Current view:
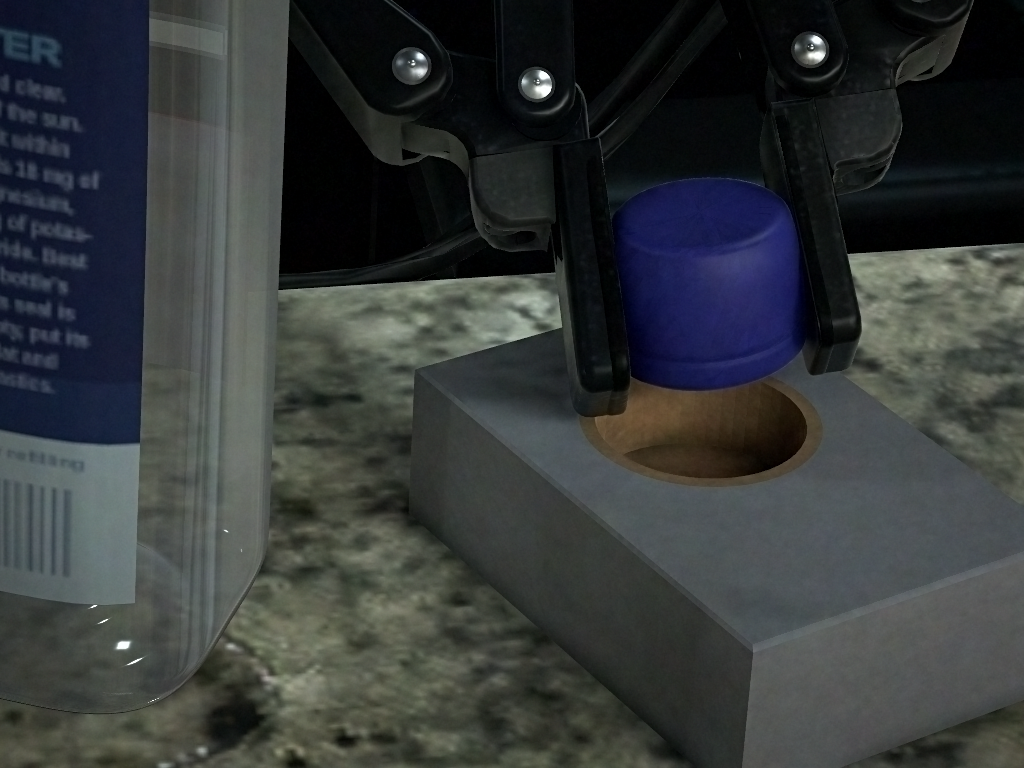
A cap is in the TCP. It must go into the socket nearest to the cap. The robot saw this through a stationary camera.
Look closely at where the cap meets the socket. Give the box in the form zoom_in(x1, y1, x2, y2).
zoom_in(500, 210, 870, 580)
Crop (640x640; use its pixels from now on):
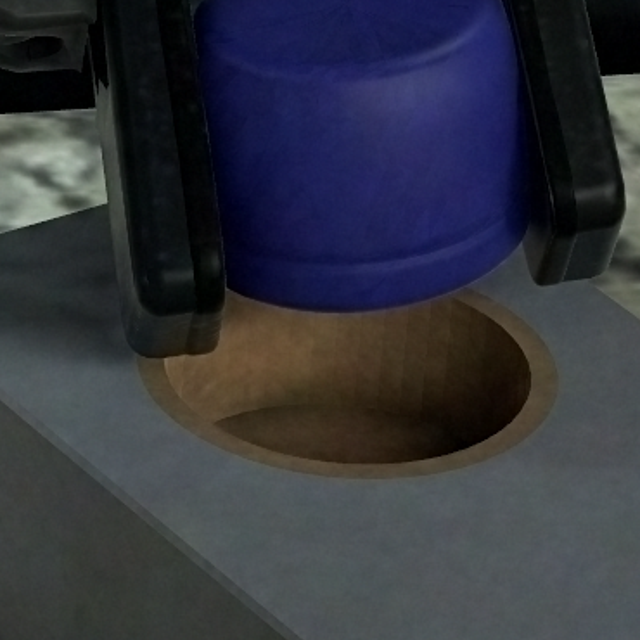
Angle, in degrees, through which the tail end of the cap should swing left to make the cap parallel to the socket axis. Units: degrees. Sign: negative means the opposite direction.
-8
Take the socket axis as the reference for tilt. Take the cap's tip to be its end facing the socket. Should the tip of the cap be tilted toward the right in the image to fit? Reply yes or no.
no
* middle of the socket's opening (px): (347, 366)
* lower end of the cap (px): (359, 239)
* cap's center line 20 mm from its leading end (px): (343, 38)
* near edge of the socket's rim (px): (339, 463)
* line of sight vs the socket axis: 59 degrees
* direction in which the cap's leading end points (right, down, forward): [0.10, 0.86, 0.49]
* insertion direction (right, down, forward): [-0.05, 0.86, 0.51]
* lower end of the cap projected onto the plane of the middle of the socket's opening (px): (348, 368)
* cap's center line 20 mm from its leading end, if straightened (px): (377, 39)
